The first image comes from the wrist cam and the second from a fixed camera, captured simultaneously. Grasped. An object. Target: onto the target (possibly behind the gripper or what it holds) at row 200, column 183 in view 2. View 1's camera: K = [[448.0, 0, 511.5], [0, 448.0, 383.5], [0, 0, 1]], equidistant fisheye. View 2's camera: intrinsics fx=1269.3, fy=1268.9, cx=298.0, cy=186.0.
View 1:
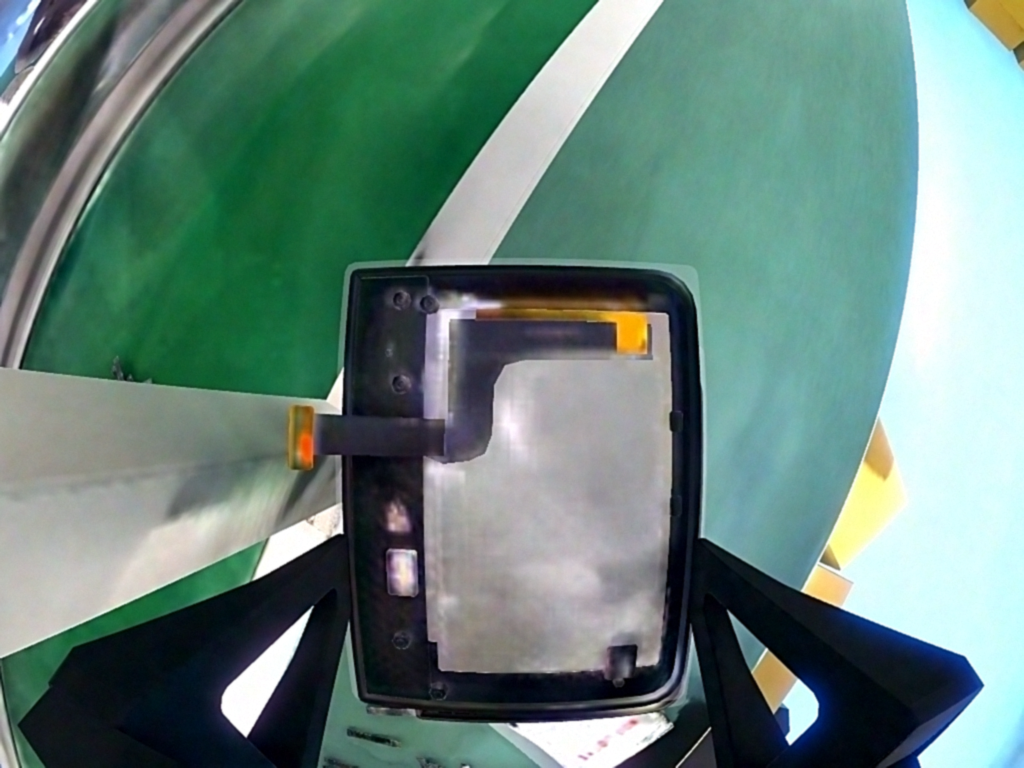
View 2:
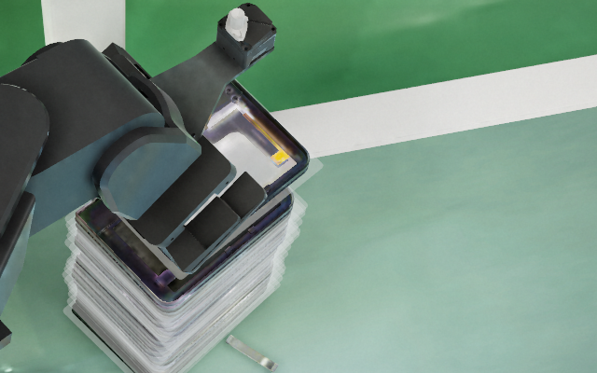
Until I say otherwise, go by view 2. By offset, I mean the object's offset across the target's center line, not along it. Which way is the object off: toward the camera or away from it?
Away from the camera, 18.4 mm.
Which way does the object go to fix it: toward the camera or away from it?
Toward the camera, 18.4 mm.
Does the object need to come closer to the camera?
Yes.
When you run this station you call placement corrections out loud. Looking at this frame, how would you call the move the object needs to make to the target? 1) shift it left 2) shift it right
1
